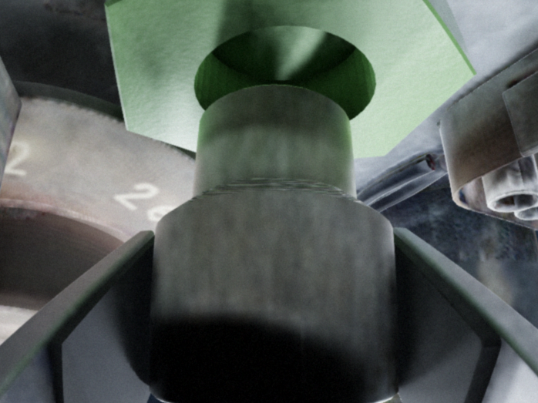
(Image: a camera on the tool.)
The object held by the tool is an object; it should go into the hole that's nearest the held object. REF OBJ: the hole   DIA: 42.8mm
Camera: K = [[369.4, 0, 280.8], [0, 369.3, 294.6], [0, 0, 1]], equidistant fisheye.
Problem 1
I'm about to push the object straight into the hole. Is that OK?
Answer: Not yet. Move the object 2.8 mm to the right and 9.8 mm nearer to the camera. Then push it straight in.
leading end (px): [274, 129]
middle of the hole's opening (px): [285, 91]
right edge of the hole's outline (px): [374, 93]
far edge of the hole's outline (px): [285, 137]
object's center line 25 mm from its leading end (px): [274, 220]
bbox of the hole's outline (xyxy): [194, 26, 376, 137]
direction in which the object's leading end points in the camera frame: [0.00, -0.99, 0.14]
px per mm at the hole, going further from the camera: 2.5
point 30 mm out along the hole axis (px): [288, 205]
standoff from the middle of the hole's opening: 4.9 mm
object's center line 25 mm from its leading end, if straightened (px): [276, 220]
